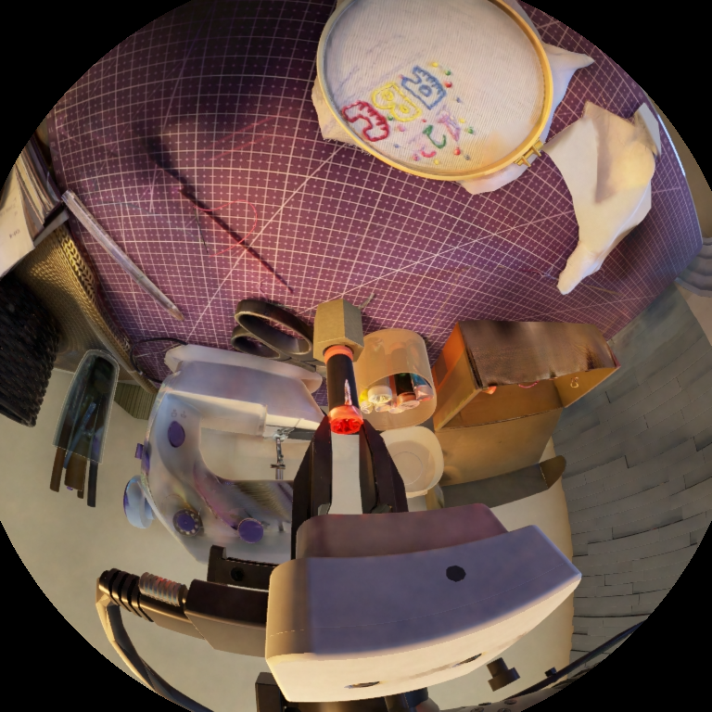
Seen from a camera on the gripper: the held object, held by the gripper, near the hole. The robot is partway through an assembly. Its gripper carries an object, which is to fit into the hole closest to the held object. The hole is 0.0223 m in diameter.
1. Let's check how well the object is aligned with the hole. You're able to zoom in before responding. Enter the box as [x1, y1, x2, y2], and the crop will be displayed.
[260, 300, 410, 450]
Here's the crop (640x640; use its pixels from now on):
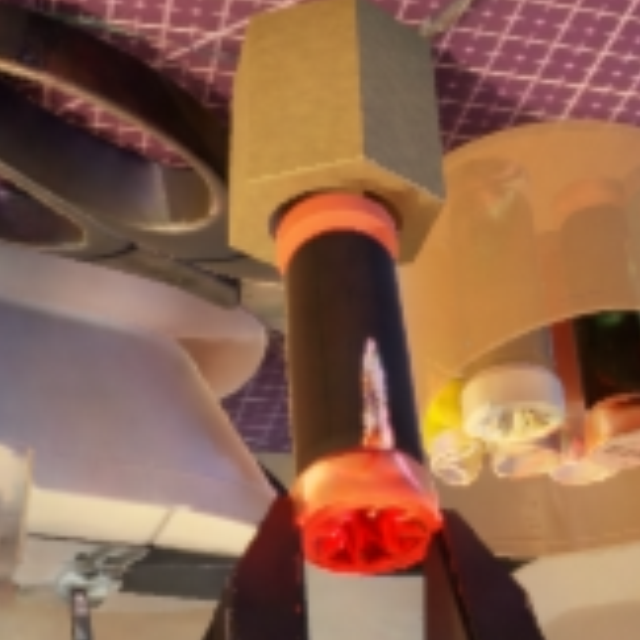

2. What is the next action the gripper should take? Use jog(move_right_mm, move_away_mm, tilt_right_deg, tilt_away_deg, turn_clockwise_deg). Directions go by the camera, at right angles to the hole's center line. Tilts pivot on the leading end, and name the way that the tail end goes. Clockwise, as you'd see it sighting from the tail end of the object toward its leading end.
jog(-0.1, 6.8, -2, 14, 0)

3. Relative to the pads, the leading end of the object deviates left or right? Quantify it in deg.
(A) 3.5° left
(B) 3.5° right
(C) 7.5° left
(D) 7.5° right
A

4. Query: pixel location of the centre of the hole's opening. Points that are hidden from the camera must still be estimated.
(335, 225)

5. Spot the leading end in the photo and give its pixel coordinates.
(336, 237)

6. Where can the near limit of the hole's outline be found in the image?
(334, 186)

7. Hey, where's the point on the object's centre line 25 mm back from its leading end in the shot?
(348, 359)

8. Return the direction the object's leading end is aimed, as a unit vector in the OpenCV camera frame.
[-0.11, -0.69, 0.72]

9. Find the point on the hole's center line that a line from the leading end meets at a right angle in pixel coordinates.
(336, 260)

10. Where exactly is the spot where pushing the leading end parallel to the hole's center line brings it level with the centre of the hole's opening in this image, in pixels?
(335, 202)
